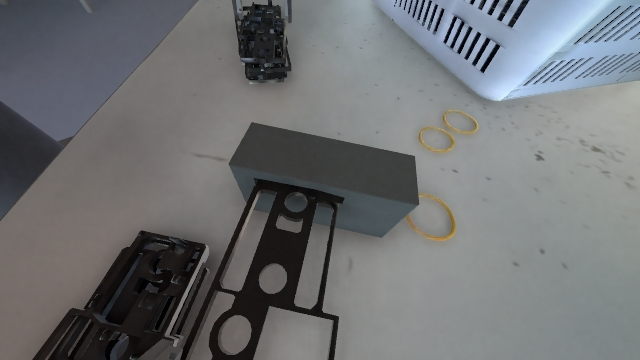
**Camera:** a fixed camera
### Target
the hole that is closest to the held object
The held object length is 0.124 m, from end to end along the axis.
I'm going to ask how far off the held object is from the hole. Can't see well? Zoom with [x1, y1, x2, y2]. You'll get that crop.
[120, 70, 410, 360]
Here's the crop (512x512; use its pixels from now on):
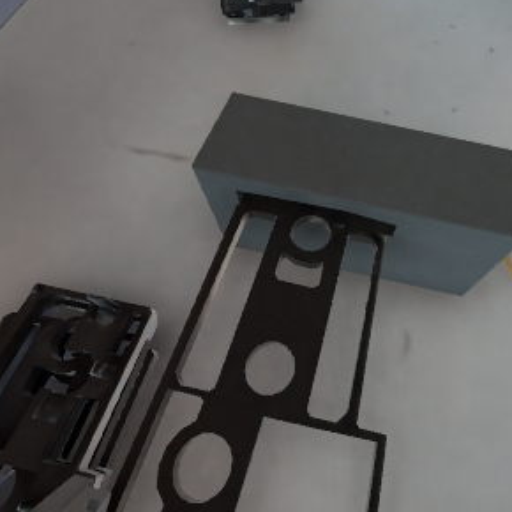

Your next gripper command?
It's lined up and straight, so guide it straight in.

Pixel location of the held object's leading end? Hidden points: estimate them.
(314, 214)

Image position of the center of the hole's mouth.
(315, 212)

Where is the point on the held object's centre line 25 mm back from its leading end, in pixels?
(285, 309)

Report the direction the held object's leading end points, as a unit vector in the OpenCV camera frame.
[0.19, -0.81, 0.55]

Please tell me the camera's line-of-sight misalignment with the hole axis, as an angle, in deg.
61

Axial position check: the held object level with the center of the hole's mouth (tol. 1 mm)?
yes

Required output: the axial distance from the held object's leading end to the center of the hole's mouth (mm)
0.6

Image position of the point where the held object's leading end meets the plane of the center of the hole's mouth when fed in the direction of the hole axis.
(314, 212)

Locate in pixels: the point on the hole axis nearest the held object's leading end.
(315, 214)
